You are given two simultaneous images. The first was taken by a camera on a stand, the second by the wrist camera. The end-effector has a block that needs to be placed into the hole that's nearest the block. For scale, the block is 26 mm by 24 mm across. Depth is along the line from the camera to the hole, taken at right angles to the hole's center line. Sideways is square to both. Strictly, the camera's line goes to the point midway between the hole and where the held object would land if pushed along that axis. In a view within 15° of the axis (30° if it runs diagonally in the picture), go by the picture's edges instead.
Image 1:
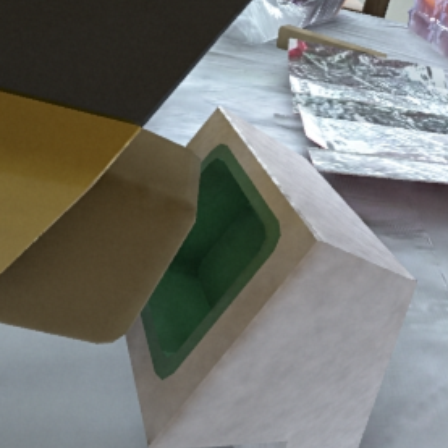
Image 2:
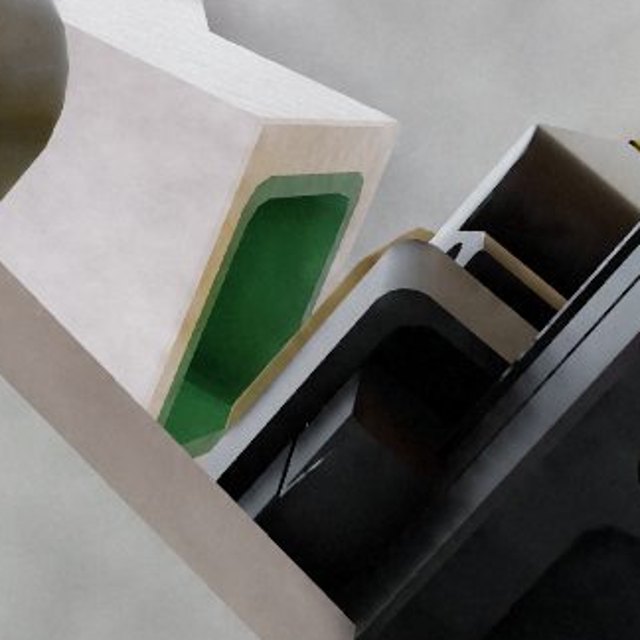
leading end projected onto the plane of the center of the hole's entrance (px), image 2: (266, 287)
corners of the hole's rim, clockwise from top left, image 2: (257, 199), (354, 191), (262, 414), (151, 456)
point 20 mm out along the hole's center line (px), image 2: (419, 401)
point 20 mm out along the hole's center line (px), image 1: (77, 208)
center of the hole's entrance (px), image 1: (195, 245)
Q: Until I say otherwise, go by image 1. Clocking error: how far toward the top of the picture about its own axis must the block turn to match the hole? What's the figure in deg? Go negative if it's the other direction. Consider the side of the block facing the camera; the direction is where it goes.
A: 0
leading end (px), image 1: (169, 240)
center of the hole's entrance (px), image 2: (260, 314)
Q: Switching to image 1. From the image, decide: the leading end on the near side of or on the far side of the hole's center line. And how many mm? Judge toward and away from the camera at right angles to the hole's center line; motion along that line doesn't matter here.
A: 3.7 mm to the near side
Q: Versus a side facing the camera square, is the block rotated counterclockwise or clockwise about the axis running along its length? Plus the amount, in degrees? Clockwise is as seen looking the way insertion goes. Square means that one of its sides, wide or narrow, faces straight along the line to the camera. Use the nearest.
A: 28 degrees clockwise
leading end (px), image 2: (320, 316)
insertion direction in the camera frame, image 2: [-0.86, -0.37, 0.36]
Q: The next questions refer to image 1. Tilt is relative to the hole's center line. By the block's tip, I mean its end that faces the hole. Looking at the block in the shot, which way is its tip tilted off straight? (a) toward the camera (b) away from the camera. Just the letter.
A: a
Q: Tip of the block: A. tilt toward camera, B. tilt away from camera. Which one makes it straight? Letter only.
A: B
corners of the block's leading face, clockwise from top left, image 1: (206, 155), (202, 216), (121, 351), (146, 257)
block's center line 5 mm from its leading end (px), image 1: (137, 229)
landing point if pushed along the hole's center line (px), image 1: (205, 251)
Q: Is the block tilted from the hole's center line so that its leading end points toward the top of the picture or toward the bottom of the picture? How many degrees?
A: 1 degree down
